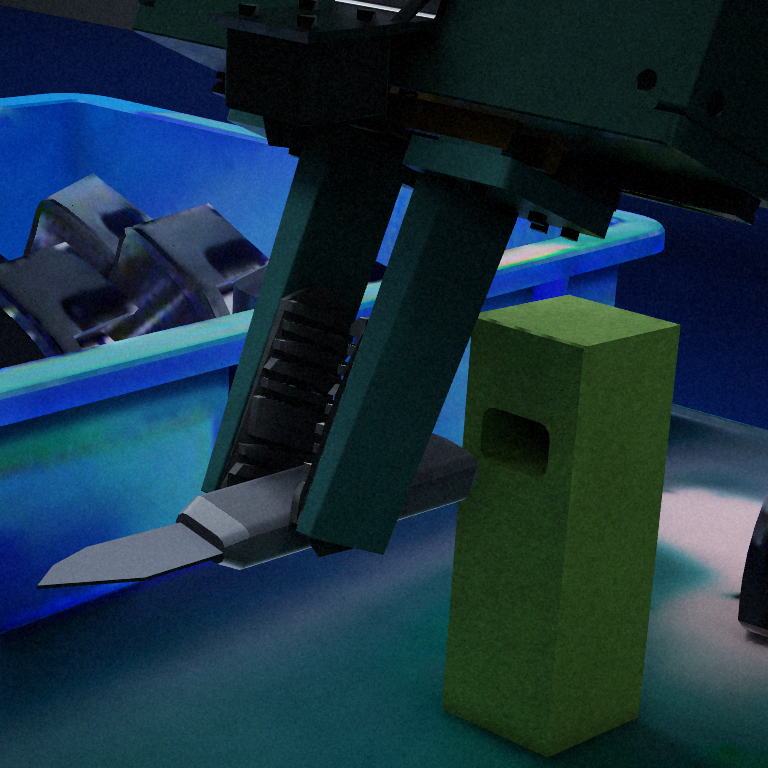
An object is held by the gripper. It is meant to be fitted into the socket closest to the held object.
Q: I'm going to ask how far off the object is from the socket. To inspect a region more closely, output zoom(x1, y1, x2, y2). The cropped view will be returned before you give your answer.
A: zoom(210, 250, 640, 680)
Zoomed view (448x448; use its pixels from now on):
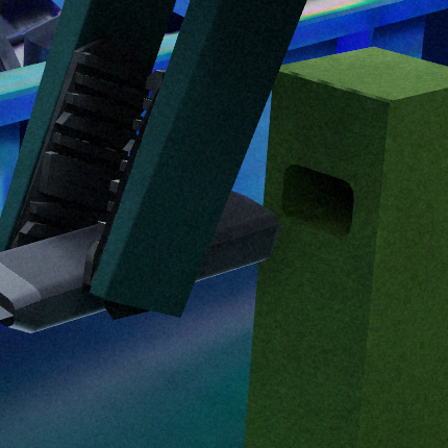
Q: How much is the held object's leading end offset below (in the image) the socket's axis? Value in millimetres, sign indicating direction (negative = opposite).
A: 0.5
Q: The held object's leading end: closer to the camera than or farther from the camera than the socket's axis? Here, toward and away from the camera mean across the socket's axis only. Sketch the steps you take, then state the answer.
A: Leading end at [255, 220], socket at [317, 200]
Gap along the axis ≈ 16.5 mm
Pushed straight in, it lands at [305, 206]
Its miss has a component of 13.1 px farther from the camera
Scale that way ≈ 3.36 px/mm
Offset = 13.1 / 3.36 = 3.9 mm
Answer: farther
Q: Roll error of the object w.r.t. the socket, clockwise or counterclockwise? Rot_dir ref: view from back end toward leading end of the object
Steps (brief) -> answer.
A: Across its leading end, its midline runs from [251, 238] to [259, 201]
Matched to the socket, that would run from [254, 240] to [256, 200]
So it's rolled about 11° clockwise
Answer: clockwise
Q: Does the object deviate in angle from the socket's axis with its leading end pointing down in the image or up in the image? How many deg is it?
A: 1° up
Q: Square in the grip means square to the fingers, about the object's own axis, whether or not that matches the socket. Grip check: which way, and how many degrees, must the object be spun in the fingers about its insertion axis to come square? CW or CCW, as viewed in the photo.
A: CCW 10°
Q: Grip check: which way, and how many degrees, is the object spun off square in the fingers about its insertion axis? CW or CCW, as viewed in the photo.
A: CW 10°
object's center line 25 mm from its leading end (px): [174, 244]
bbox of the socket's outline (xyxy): [280, 160, 355, 241]
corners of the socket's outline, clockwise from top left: [285, 160], [355, 183], [350, 241], [280, 217]
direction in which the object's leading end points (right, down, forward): [0.69, -0.17, 0.70]
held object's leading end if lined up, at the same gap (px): [267, 214]
